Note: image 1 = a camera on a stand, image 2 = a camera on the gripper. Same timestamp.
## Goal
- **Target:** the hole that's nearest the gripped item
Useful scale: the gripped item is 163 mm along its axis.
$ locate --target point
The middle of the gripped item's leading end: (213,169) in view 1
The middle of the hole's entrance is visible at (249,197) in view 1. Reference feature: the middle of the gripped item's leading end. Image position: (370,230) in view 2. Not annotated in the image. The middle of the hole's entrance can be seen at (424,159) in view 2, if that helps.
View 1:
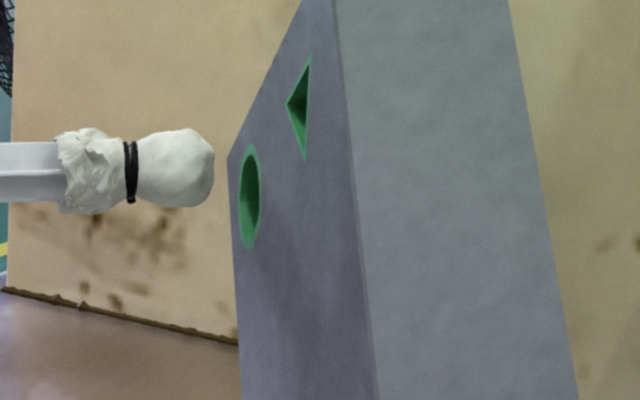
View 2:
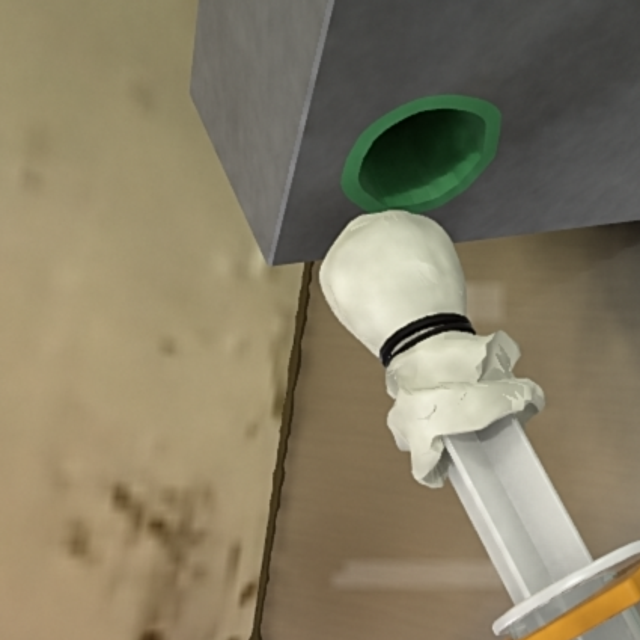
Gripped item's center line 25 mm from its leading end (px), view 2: (447,375)
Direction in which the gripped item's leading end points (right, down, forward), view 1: [0.96, -0.03, 0.28]
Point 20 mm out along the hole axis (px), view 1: (164,195)
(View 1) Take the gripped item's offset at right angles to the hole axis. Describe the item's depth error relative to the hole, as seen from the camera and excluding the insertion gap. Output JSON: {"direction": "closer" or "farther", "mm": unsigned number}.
{"direction": "farther", "mm": 10}
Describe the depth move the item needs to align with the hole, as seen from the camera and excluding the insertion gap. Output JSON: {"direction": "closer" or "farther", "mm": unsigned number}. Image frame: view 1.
{"direction": "closer", "mm": 10}
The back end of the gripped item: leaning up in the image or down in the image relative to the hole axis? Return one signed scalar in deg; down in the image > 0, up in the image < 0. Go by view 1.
3
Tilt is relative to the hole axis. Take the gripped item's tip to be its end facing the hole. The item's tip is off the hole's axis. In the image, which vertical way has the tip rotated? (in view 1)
Up
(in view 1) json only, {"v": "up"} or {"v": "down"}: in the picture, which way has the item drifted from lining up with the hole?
{"v": "up"}
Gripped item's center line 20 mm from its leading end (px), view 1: (130,171)
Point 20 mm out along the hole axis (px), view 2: (482,268)
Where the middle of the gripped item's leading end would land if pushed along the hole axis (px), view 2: (352,194)
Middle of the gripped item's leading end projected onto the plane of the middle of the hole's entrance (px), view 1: (241,170)
